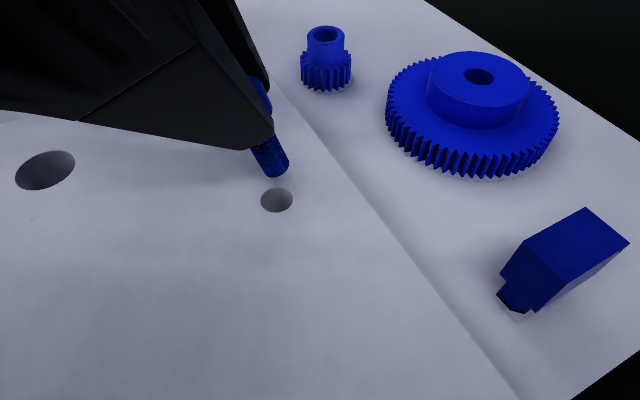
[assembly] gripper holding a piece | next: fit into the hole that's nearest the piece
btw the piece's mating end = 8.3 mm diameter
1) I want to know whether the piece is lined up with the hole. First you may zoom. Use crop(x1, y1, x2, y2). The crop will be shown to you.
crop(220, 120, 340, 240)
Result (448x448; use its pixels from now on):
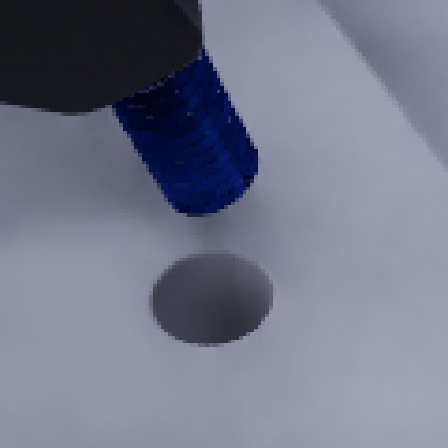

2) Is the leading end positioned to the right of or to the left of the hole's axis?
Right

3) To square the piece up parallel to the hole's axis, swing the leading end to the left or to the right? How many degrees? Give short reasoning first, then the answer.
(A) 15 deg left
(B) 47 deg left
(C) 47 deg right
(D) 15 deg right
Leading end at (211, 174)
10 mm back along its center line: (164, 88)
If it were straight, that would be at (198, 80)
The difference has a component of 35.0 px to the left
At about 13.71 px/mm, that's 35.0 / 13.71 = 2.6 mm
Its back end leans asin(2.6 / 10) = 15° that way, so its leading end points to the right
Answer: A

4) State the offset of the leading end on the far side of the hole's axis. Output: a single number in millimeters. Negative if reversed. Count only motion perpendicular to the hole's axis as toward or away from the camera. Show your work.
Leading end at (211, 174), hole at (211, 295)
Gap along the axis ≈ 4.5 mm
Pushed straight in, it lands at (216, 212)
Its miss has a component of 81.1 px further from the camera
Scale that way ≈ 9.51 px/mm
Offset = 81.1 / 9.51 = 8.5 mm
Answer: +8.5

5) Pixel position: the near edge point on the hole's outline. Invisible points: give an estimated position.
(218, 342)

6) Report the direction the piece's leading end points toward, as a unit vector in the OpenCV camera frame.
[0.26, 0.56, 0.79]
